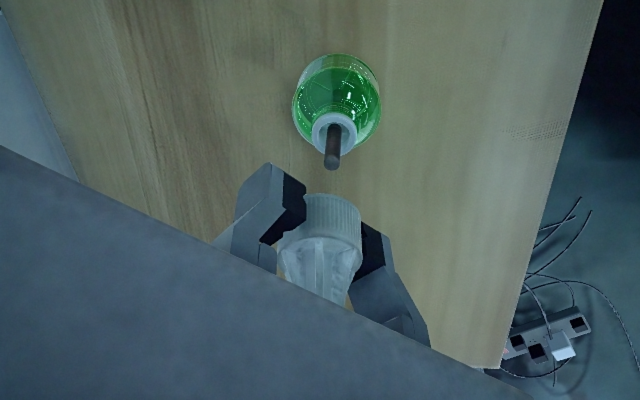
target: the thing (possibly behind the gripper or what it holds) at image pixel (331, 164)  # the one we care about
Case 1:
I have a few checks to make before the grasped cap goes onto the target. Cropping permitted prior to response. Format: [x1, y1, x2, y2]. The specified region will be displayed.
[200, 130, 420, 350]
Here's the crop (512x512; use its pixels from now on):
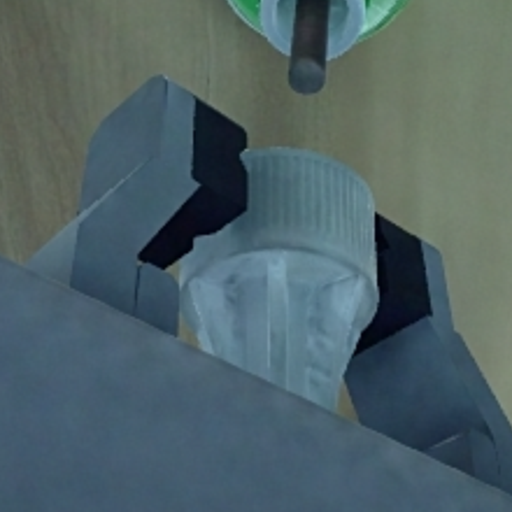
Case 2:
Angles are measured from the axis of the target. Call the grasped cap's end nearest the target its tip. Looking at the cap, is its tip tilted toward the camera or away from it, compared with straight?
toward
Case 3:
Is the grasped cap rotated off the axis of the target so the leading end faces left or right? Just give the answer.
Left
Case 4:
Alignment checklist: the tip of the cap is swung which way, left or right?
left
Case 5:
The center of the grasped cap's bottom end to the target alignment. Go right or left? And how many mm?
Right, 2.6 mm
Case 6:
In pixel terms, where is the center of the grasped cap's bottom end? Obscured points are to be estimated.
(277, 209)
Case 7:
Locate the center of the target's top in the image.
(306, 79)
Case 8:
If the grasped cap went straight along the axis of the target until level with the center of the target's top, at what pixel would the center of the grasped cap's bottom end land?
(291, 79)
